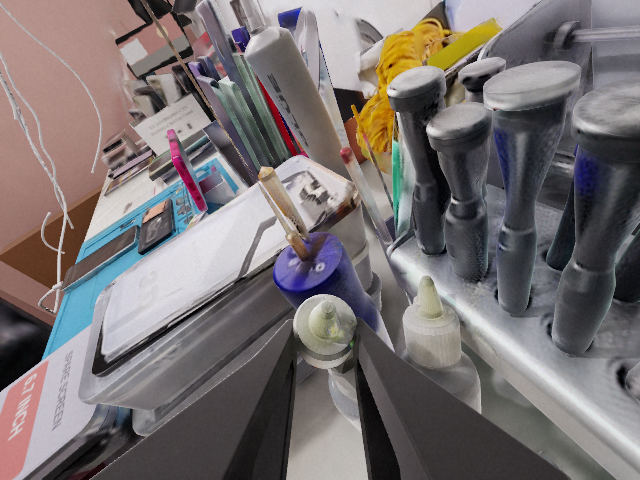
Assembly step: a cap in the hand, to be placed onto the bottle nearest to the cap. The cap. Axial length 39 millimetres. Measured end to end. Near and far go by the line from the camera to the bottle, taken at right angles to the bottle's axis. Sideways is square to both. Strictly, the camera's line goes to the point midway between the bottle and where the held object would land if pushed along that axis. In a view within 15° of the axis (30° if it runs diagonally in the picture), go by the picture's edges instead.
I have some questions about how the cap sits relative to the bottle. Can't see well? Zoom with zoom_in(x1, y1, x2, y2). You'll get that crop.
zoom_in(180, 240, 360, 420)
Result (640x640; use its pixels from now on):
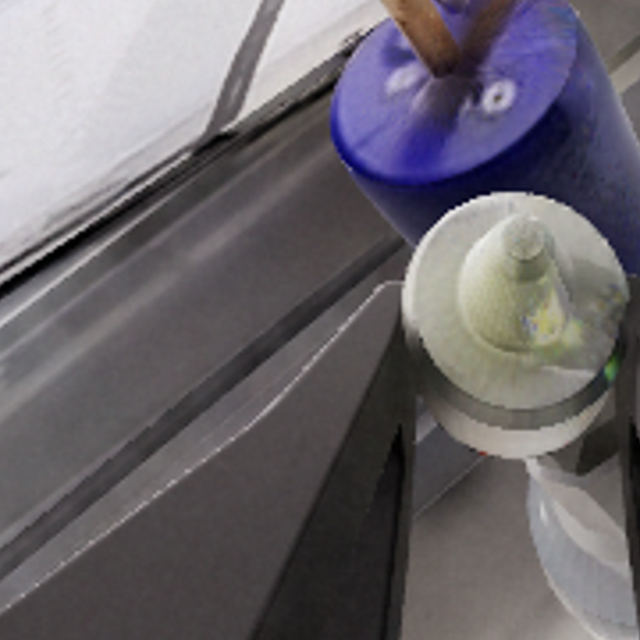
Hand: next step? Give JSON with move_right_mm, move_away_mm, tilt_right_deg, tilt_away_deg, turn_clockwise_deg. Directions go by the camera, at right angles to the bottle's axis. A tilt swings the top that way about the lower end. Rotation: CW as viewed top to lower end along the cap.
{"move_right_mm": 1.4, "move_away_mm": -1.6, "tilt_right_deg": -10, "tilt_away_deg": 25, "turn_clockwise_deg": 0}
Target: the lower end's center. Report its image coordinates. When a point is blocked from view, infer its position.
[510, 353]
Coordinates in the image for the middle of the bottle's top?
[578, 412]
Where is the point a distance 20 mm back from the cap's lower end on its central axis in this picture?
[512, 300]
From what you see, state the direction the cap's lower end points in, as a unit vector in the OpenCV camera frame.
[0.00, 0.54, 0.84]
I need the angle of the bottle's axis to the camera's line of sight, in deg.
31 deg
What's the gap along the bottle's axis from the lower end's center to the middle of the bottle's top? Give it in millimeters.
16.0 mm
